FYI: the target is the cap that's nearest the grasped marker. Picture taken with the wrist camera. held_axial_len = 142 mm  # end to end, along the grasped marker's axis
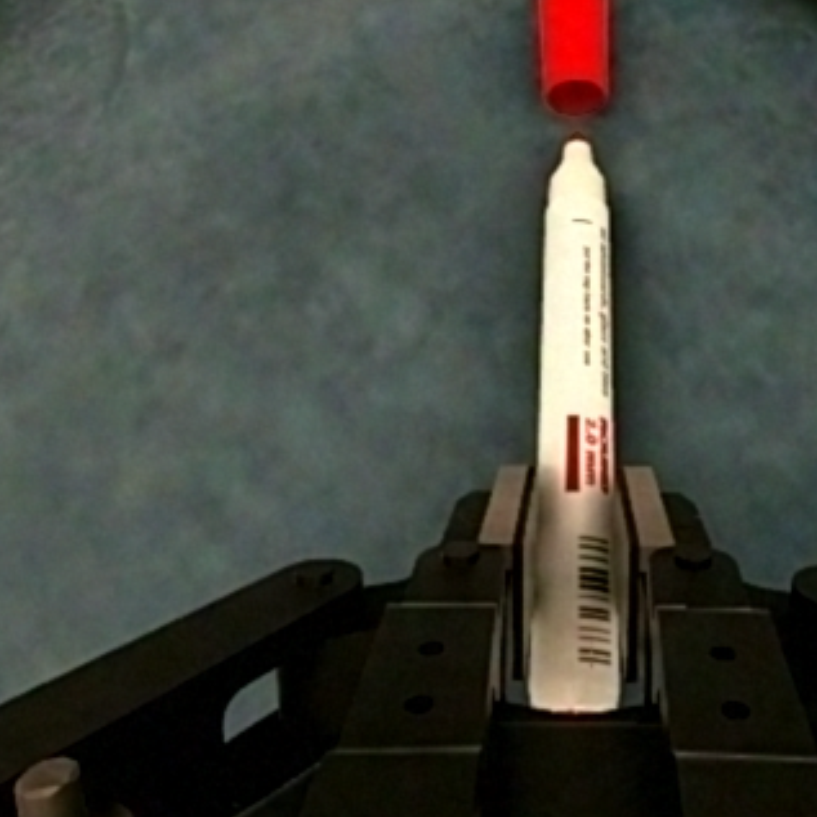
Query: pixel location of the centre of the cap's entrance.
(575, 97)
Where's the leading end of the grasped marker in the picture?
(577, 132)
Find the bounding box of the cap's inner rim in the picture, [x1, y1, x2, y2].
[548, 80, 603, 113]
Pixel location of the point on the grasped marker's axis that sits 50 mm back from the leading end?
(576, 298)
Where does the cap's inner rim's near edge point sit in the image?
(575, 79)
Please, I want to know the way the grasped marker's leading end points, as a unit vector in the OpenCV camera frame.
[0.02, -0.87, 0.50]
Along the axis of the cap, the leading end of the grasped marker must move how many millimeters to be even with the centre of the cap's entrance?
6.5 mm
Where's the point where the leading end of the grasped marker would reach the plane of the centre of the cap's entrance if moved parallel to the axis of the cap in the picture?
(576, 110)
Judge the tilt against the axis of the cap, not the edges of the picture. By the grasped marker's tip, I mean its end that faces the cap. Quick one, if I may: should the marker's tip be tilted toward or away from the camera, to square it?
Toward
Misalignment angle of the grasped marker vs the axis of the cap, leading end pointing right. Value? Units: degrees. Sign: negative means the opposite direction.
+1.5
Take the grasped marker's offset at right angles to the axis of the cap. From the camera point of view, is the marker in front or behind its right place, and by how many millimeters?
Behind, 5.4 mm
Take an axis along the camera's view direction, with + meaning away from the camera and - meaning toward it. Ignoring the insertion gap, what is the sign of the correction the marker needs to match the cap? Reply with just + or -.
-
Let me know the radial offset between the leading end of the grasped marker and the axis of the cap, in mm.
5.4 mm
